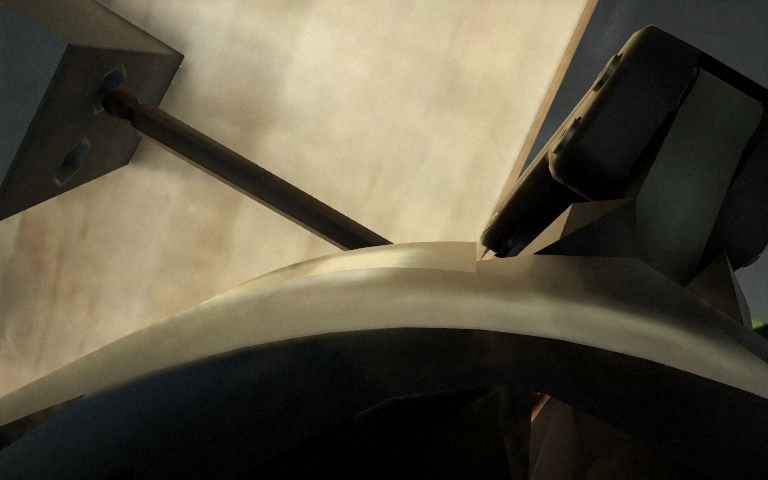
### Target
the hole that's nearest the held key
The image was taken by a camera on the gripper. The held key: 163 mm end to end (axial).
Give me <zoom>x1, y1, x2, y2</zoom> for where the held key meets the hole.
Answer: <zoom>10, 0, 210, 200</zoom>
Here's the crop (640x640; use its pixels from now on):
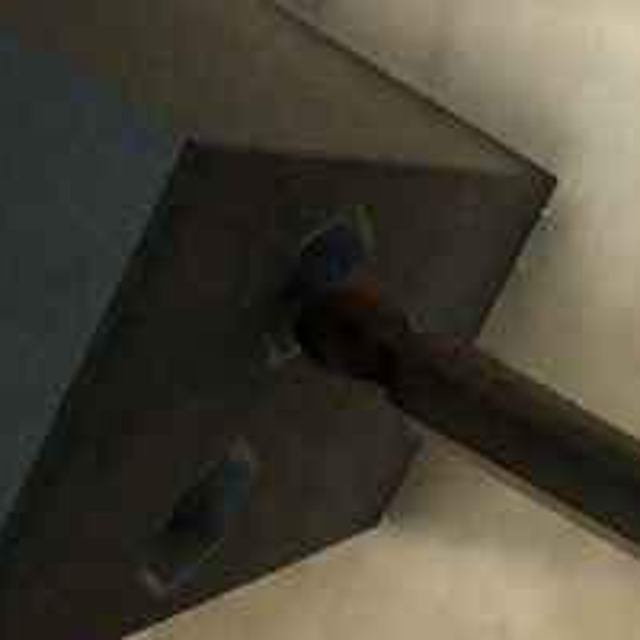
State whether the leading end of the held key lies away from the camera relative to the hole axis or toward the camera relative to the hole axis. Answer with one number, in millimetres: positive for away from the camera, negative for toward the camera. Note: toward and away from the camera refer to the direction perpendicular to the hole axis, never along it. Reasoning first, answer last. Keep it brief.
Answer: Leading end at [314, 316], hole at [317, 284]
Gap along the axis ≈ 2.0 mm
Pushed straight in, it lands at [291, 303]
Its miss has a component of 12.4 px toward the camera
Scale that way ≈ 3.82 px/mm
Offset = 12.4 / 3.82 = 3.2 mm
So: -3.2
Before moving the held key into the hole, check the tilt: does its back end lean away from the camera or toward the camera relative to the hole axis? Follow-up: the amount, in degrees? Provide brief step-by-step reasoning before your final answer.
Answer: Leading end at [314, 316]
20 mm back along its center line: [531, 441]
If it were straight, that would be at [534, 443]
The difference has a component of 2.7 px toward the camera
At about 2.09 px/mm, that's 2.7 / 2.09 = 1.3 mm
Its back end leans asin(1.3 / 20) = 4° that way, so its leading end points away from the camera
So: Toward, 4°
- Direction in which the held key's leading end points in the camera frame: [-0.85, -0.50, -0.15]
